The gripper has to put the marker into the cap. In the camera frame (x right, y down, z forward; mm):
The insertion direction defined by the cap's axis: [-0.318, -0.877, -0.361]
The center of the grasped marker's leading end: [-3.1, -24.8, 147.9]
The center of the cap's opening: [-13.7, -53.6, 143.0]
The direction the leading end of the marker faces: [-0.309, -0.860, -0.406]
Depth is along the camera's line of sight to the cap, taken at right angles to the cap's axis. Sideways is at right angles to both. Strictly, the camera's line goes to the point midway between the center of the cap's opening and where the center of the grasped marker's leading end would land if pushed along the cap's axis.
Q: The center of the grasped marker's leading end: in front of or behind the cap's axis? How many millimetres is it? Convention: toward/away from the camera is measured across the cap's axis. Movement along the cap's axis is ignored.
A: in front, 6 mm

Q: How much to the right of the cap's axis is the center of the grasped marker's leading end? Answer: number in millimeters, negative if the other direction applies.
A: 0

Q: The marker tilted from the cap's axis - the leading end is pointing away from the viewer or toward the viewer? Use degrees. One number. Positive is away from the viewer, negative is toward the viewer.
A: -3
